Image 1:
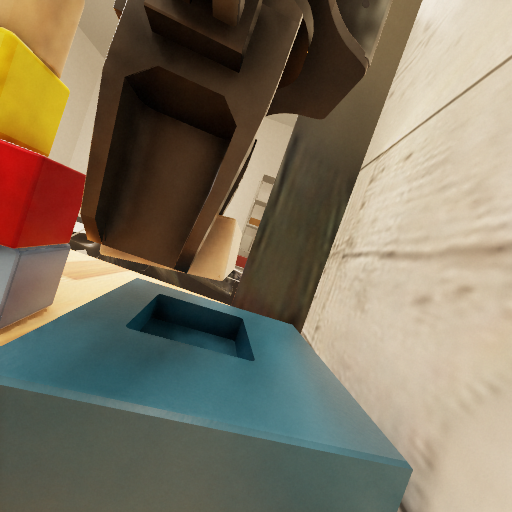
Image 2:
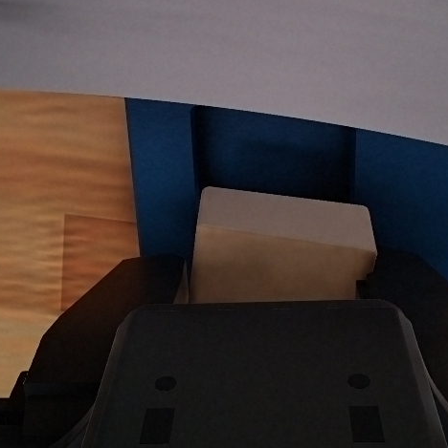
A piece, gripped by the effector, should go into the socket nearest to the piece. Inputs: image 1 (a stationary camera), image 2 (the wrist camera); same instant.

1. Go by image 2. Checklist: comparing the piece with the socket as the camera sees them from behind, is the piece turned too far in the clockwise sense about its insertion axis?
Yes
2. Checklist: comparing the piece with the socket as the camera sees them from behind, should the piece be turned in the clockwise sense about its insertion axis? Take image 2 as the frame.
No
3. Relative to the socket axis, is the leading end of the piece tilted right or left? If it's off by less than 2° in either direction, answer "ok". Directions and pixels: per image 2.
ok
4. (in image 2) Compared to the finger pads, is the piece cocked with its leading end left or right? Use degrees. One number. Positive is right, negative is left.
0
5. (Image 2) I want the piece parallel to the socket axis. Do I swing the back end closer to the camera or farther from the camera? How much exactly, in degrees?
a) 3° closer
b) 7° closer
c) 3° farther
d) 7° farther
b
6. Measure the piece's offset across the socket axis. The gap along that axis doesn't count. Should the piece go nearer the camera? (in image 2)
Yes
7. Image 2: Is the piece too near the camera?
No
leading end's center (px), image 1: (180, 263)
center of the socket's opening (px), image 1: (198, 321)
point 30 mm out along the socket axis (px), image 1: (231, 226)
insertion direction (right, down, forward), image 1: [-0.33, 0.94, 0.02]
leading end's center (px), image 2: (274, 262)
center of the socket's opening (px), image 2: (274, 180)
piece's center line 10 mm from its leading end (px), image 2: (274, 294)
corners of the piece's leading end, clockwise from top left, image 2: (202, 183), (369, 204), (338, 332), (187, 314)
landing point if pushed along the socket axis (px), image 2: (273, 228)
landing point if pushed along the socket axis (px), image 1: (164, 311)
